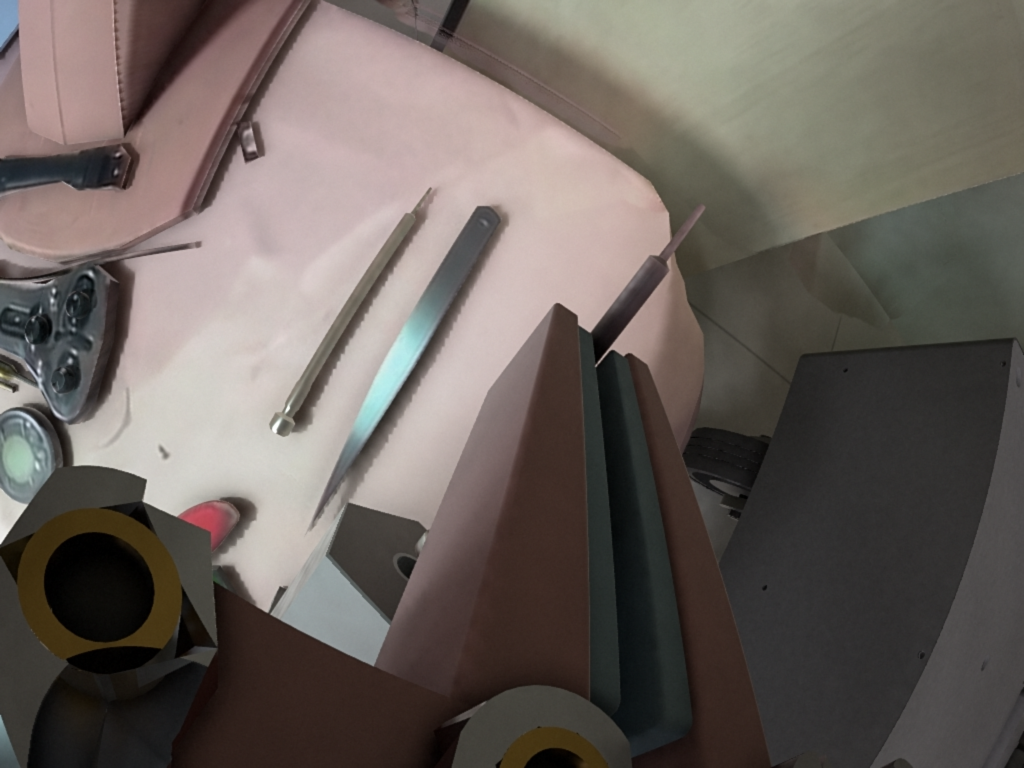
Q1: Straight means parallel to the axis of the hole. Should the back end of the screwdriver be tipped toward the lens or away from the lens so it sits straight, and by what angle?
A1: Away from the lens, 11.1°
